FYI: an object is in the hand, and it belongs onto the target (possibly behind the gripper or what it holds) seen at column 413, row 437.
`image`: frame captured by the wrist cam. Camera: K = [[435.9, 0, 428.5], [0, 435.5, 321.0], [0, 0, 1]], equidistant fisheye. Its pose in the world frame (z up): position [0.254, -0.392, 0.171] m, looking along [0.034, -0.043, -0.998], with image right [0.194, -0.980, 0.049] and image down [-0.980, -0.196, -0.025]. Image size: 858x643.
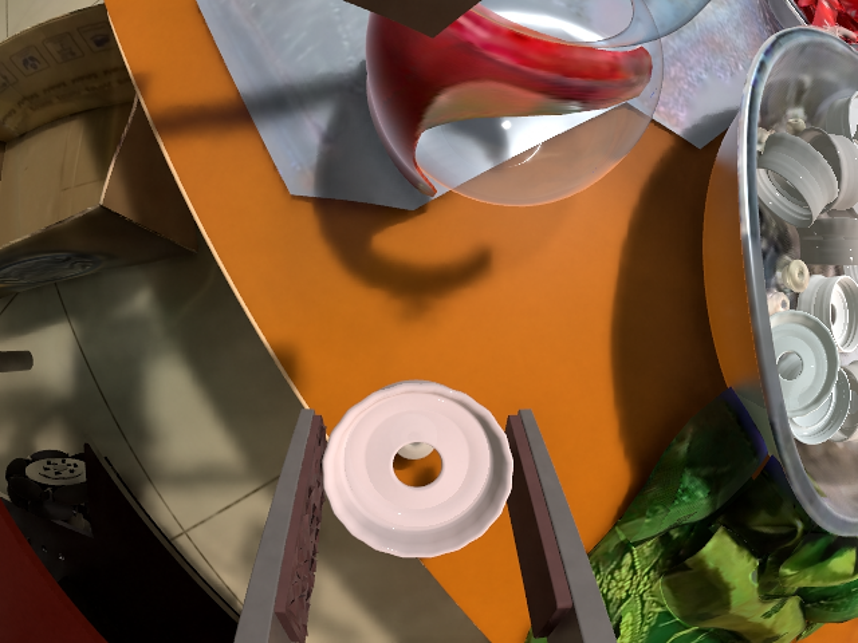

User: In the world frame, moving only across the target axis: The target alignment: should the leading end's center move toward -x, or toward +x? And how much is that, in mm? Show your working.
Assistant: Move to the right ≈ -0.2 mm, along [0.19, -0.98, 0.00]
Move toward the bottom of the picture ≈ 3.3 mm, along [-0.98, -0.19, 0.00]
x: -0.2 × 0.19 + 3.3 × -0.98 = -3.3 mm
Answer: 3.3 mm -x
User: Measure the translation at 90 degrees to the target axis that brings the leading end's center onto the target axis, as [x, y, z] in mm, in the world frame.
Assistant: [-3.2, -0.5, 0.0]
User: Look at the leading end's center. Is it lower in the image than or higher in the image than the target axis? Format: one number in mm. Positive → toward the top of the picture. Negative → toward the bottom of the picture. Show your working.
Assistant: Leading end at (415, 449), target at (413, 437)
Gap along the axis ≈ 27.6 mm
Pushed straight on, it lands at (414, 428)
Its miss has a component of 8.9 px toward the top of the picture
Scale that way ≈ 2.71 px/mm
Offset = 8.9 / 2.71 = 3.3 mm
Answer: 3.3
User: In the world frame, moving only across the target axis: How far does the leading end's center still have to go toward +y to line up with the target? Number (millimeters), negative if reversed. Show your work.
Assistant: Move to the right ≈ -0.2 mm, along [0.19, -0.98, 0.00]
Move toward the bottom of the picture ≈ 3.3 mm, along [-0.98, -0.19, 0.00]
y: -0.2 × -0.98 + 3.3 × -0.19 = -0.4 mm
Answer: -0.4
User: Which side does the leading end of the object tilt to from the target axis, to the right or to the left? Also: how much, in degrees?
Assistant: 0°
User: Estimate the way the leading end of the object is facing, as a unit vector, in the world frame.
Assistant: [0.05, 0.01, -1.00]
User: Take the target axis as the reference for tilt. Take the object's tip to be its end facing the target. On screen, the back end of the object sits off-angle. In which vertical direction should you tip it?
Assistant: Up
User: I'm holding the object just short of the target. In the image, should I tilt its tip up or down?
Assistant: Down
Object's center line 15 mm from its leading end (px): (417, 466)
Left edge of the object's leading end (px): (345, 448)
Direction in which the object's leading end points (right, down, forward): [-0.05, -0.02, 1.00]
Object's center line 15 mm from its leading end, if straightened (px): (417, 464)
